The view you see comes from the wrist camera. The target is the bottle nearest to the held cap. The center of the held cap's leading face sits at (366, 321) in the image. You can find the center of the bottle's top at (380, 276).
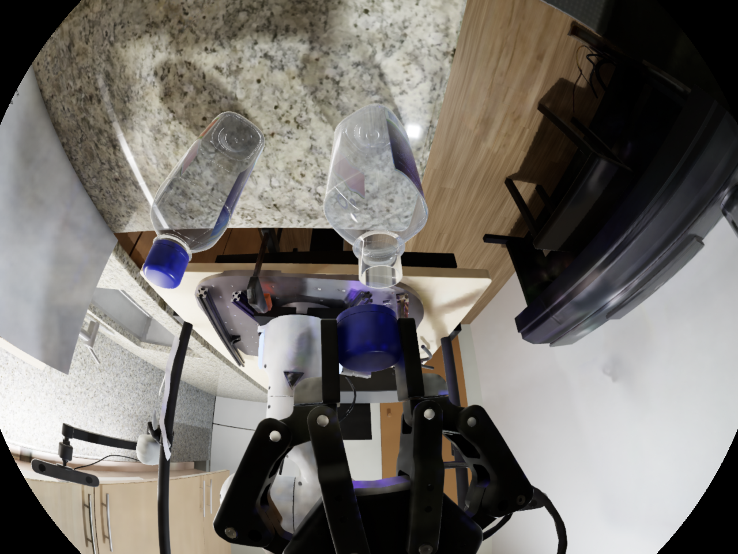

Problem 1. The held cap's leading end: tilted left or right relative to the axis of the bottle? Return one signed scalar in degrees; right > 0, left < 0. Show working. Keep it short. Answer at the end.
Leading end at (366, 321)
20 mm back along its center line: (370, 358)
If it were straight, that would be at (367, 360)
The difference has a component of 2.8 px right
At about 2.18 px/mm, that's 2.8 / 2.18 = 1.3 mm
Its tail end leans asin(1.3 / 20) = 4° that way, so its leading end points left
So: -4

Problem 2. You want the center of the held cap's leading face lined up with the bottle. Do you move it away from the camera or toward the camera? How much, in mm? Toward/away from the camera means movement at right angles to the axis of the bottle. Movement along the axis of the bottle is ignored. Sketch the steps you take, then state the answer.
Leading end at (366, 321), bottle at (380, 276)
Gap along the axis ≈ 30.5 mm
Pushed straight on, it lands at (365, 270)
Its miss has a component of 7.1 px toward the camera
Scale that way ≈ 1.0 px/mm
Offset = 7.1 / 1.0 = 7.1 mm
So: Away, 7.1 mm

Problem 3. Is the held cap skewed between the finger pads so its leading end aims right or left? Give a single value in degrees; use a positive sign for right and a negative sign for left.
0

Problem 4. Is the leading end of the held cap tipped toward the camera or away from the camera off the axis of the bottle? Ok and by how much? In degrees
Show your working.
Leading end at (366, 321)
20 mm back along its center line: (370, 358)
If it were straight, that would be at (367, 360)
The difference has a component of 1.4 px toward the camera
At about 0.61 px/mm, that's 1.4 / 0.61 = 2.3 mm
Its tail end leans asin(2.3 / 20) = 7° that way, so its leading end points away from the camera
So: Away, 7°

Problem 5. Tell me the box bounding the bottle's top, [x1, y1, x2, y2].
[358, 263, 402, 288]

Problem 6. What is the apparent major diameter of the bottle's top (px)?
44 px

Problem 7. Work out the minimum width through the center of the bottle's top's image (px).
24 px

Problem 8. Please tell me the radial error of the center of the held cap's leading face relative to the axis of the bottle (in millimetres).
10.9 mm
